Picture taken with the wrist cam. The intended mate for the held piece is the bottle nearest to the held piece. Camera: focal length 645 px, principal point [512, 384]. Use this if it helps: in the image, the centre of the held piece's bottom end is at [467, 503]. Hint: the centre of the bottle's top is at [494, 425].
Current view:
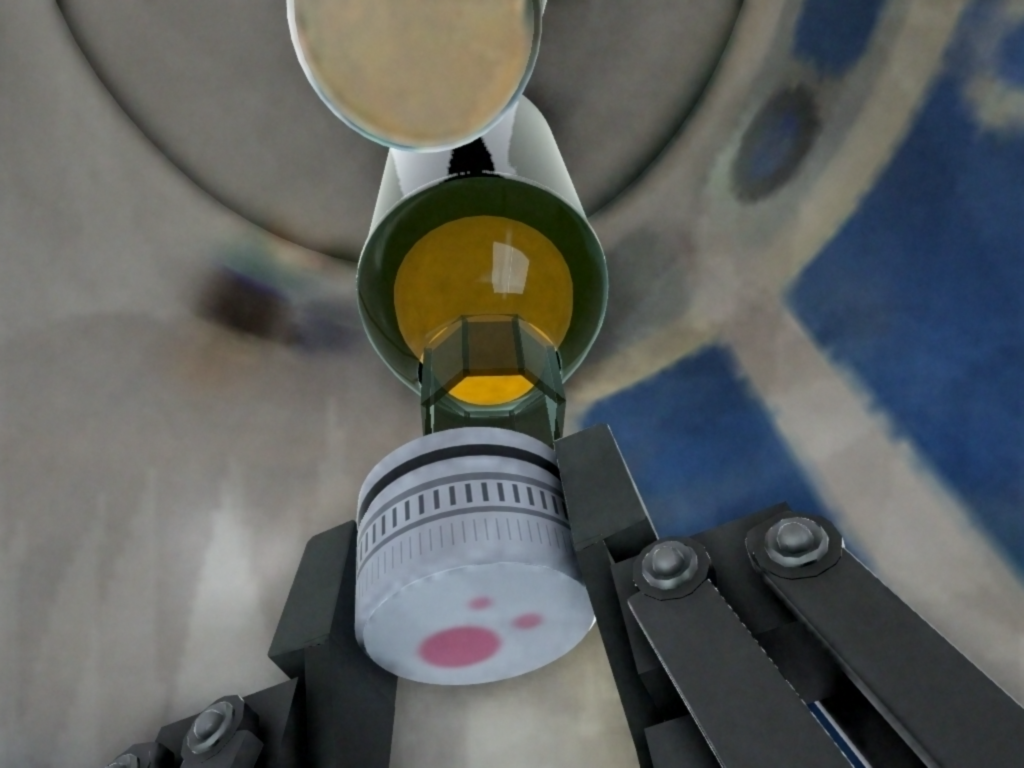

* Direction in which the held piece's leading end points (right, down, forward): [-0.14, -0.65, 0.75]
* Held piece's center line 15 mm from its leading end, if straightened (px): [469, 600]
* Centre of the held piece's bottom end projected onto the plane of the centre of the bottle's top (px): [466, 425]
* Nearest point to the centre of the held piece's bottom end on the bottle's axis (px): [499, 502]
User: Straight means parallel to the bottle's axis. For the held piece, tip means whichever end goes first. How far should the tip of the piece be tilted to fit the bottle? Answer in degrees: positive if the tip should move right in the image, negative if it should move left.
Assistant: +4°
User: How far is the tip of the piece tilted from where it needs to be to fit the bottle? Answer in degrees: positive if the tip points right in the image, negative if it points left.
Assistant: -4°
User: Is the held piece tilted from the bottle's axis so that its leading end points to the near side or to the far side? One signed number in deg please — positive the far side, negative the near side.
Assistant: -3
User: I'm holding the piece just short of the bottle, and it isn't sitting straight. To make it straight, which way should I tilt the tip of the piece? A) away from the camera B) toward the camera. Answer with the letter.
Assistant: A
